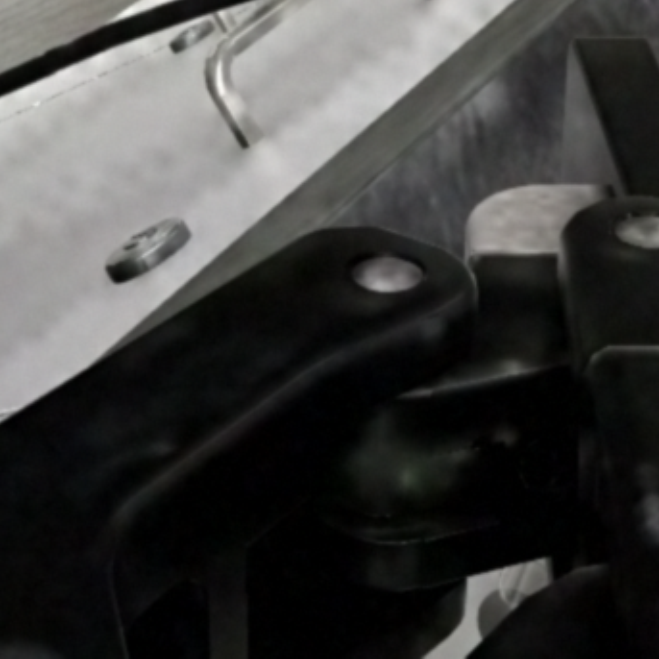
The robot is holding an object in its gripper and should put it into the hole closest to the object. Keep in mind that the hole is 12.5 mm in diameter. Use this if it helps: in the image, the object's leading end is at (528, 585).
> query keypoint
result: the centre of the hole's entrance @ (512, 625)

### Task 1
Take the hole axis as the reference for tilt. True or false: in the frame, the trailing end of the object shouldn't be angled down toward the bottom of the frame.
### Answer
True
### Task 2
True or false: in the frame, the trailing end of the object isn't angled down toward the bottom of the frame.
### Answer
False
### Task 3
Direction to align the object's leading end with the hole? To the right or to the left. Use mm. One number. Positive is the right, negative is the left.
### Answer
-2.4
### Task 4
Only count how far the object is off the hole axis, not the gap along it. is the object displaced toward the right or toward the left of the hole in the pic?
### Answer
toward the right
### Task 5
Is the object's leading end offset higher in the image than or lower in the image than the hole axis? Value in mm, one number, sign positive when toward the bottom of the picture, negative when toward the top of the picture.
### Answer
-6.2
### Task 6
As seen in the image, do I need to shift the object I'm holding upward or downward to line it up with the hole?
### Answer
downward
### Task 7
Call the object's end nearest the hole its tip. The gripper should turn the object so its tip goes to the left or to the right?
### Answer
So the tip goes to the left.
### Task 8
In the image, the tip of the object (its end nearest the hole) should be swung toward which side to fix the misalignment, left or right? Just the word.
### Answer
left
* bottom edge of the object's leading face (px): (530, 616)
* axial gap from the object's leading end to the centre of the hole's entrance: 2.6 mm
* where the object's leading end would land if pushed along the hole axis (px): (522, 590)
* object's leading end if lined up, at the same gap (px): (517, 620)
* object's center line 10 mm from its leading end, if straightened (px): (552, 566)
